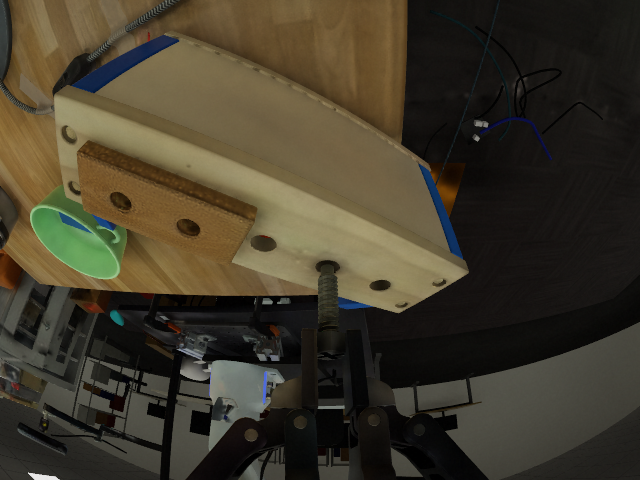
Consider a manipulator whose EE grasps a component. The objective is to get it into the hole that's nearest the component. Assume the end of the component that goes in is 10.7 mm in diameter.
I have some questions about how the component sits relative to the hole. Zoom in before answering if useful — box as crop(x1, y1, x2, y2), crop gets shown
crop(270, 220, 380, 330)
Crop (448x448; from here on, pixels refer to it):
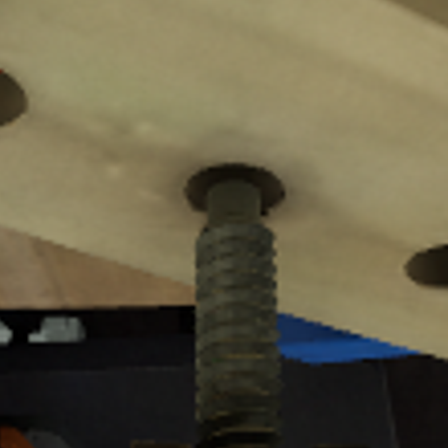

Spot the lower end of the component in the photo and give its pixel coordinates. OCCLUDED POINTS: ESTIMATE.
(233, 192)

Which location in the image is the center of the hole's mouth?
(233, 193)

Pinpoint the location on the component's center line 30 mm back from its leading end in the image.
(238, 392)

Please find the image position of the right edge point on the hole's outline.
(283, 193)

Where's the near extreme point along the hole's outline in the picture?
(233, 165)

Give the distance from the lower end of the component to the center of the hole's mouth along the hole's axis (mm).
1.1 mm

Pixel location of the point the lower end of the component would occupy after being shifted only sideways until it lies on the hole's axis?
(233, 199)

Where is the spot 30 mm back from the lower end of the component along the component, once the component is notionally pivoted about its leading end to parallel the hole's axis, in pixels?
(233, 389)

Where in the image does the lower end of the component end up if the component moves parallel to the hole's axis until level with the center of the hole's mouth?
(233, 185)

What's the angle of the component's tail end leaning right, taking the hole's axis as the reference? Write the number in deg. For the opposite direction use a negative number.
1.3

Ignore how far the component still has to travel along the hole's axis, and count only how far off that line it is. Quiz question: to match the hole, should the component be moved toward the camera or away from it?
Away from it

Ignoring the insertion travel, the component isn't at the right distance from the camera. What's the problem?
It's too close to the camera.
